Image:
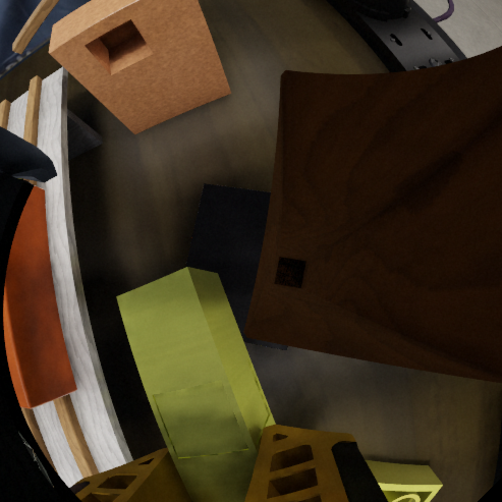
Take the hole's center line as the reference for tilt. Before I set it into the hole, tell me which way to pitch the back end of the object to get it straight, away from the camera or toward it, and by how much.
Away from the camera by 7°

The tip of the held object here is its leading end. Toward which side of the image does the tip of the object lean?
Left

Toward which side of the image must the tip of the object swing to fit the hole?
Right
